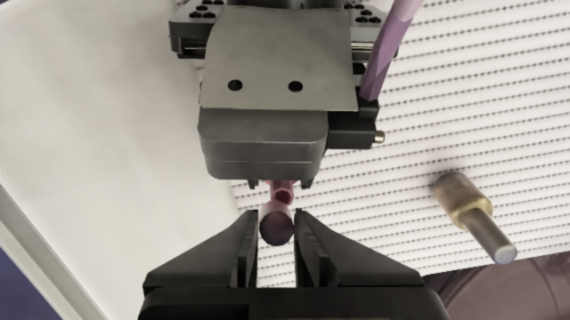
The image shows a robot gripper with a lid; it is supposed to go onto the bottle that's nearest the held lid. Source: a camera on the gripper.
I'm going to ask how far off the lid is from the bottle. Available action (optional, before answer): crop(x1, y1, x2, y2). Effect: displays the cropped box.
crop(210, 170, 350, 310)
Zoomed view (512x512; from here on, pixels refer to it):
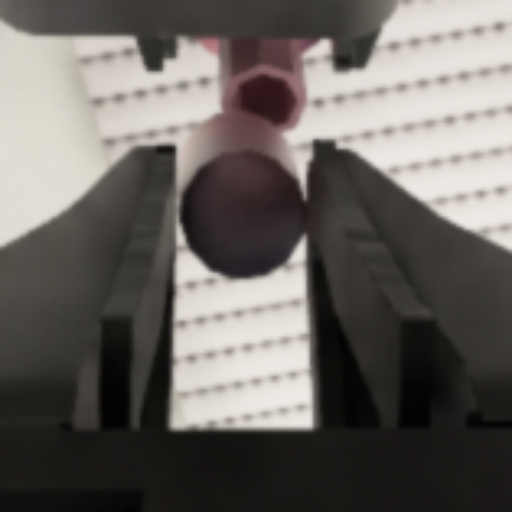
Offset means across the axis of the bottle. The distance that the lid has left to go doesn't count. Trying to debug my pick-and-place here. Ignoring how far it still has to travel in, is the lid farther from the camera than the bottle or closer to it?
Farther
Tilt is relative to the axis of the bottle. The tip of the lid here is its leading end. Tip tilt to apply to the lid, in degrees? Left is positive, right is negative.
-1.6°
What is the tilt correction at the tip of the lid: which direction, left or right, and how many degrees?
Right, 1.6°
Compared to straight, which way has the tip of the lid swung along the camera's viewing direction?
Away from the camera
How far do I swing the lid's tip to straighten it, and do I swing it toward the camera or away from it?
24.3°, toward the camera
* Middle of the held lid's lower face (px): (236, 170)
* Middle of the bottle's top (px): (263, 102)
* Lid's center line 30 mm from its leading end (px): (242, 210)
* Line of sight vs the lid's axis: 8.9 deg
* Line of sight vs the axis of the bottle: 30.6 deg
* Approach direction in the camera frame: [-0.04, -0.43, 0.90]
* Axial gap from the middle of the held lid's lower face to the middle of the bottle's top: 14.4 mm
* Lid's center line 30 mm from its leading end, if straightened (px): (239, 312)
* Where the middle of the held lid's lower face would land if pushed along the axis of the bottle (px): (234, 115)
